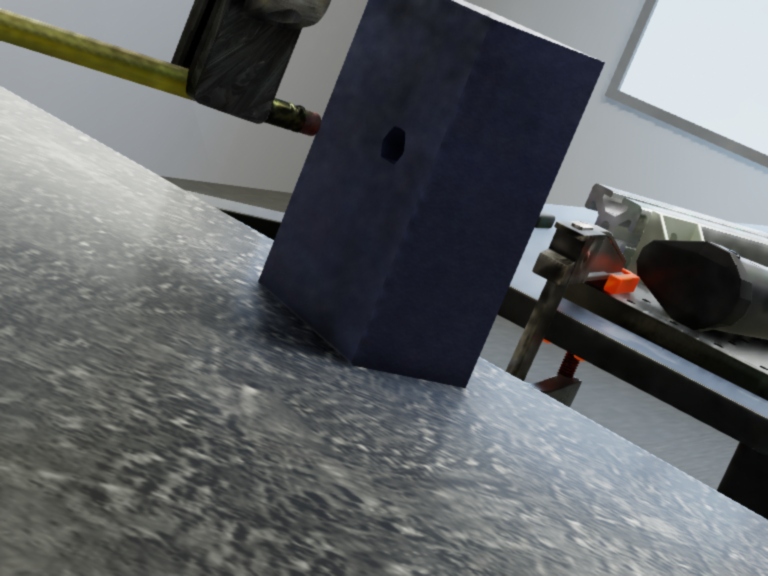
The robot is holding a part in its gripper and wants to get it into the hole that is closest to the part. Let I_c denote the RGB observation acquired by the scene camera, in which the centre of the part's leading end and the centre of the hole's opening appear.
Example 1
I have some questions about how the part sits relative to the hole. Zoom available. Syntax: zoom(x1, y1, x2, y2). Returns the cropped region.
zoom(270, 60, 430, 220)
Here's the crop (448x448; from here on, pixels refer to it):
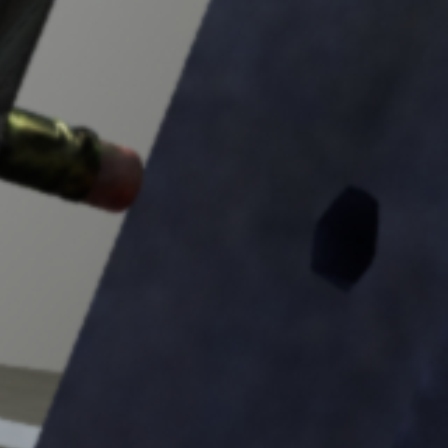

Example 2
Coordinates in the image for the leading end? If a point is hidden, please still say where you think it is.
(127, 183)

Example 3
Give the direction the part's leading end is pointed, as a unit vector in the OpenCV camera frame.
[0.79, 0.20, 0.58]

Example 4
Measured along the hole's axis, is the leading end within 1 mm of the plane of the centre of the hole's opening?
No

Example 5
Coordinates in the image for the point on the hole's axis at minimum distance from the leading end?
(194, 196)

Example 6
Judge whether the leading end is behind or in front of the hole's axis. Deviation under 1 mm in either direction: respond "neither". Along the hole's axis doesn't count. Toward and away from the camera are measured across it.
Behind

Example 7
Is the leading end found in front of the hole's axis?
No
